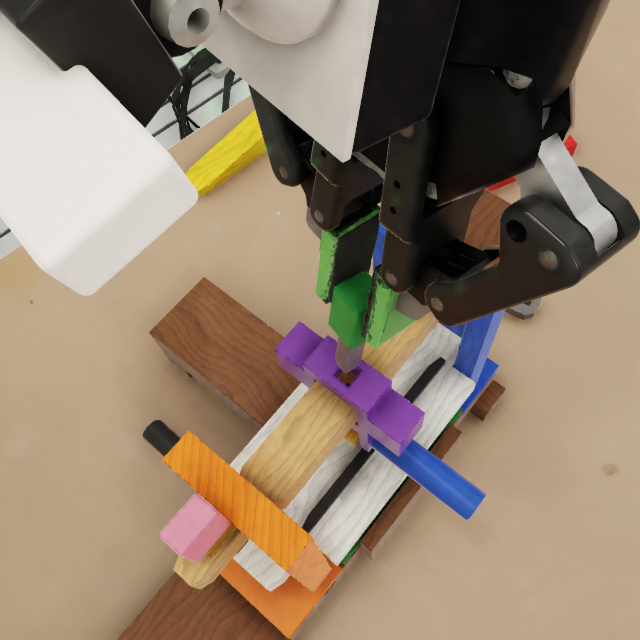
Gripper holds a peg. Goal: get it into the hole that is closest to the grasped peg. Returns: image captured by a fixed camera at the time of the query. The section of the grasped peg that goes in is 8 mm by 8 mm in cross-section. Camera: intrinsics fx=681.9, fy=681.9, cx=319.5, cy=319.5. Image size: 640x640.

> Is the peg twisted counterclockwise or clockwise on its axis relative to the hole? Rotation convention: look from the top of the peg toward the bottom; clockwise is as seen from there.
Clockwise
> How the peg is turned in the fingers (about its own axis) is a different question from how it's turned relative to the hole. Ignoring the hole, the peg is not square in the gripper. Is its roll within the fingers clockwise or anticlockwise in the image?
Clockwise
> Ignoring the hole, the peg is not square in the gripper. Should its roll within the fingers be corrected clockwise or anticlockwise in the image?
Anticlockwise
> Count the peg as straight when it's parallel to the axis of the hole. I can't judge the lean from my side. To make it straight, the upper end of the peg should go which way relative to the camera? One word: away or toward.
toward
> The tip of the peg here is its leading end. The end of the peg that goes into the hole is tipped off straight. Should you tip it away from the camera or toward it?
away
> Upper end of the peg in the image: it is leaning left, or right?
right
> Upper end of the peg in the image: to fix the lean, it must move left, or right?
left
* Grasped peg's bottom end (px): (346, 367)
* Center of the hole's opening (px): (346, 372)
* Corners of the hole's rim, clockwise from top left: (344, 358), (361, 371), (348, 386), (331, 374)
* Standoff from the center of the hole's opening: 0.83 cm
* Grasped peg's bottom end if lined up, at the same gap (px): (345, 365)
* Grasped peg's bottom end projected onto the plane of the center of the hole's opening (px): (346, 374)
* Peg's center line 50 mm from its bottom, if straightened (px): (340, 315)
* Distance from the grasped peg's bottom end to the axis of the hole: 0.07 cm
